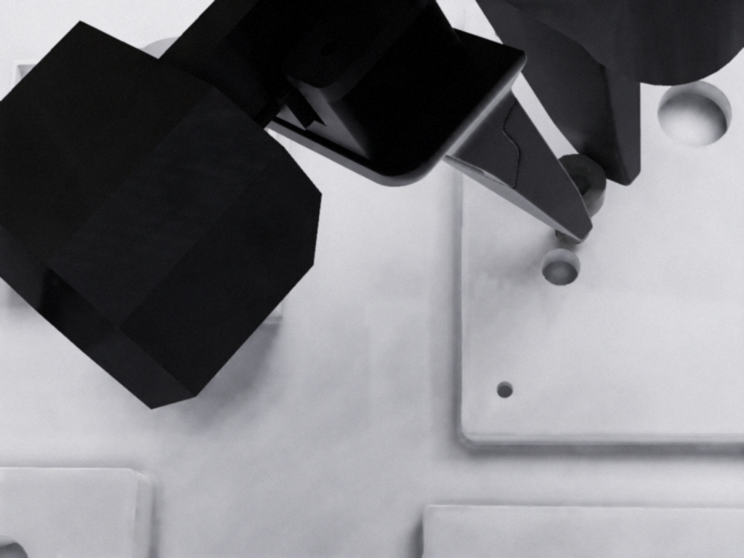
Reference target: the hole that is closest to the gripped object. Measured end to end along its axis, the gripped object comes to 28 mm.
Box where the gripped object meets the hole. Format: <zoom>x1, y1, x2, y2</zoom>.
<zoom>460, 140, 640, 320</zoom>
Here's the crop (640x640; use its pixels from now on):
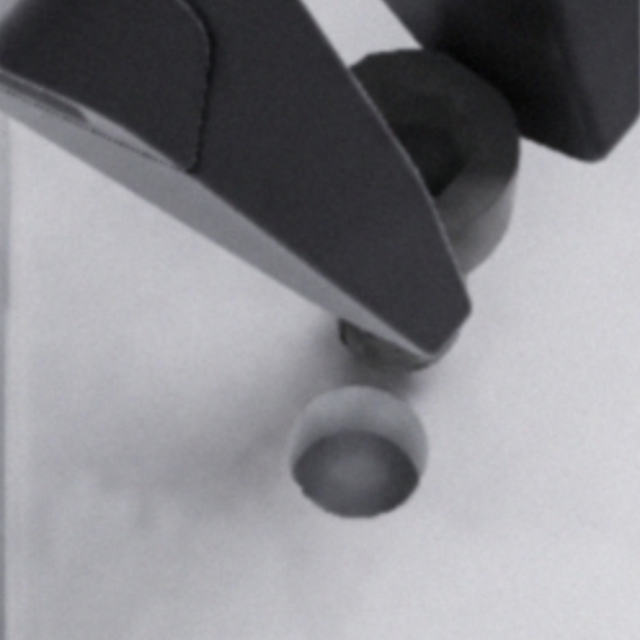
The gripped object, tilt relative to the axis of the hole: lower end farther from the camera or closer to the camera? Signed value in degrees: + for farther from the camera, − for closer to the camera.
-2
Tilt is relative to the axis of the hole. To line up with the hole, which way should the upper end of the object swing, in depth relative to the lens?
Toward the lens
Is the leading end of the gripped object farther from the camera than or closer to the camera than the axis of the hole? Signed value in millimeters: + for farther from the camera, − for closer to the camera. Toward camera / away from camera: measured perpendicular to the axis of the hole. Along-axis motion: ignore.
8.6
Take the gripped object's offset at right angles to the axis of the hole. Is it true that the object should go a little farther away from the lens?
No
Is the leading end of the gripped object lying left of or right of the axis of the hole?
right
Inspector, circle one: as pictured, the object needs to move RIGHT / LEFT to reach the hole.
Left
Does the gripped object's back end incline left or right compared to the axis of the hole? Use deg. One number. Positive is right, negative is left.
-1
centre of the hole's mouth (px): (357, 451)
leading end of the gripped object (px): (399, 317)
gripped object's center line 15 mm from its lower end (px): (405, 229)
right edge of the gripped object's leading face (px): (462, 322)
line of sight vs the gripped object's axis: 21°
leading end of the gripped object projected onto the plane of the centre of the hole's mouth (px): (398, 329)
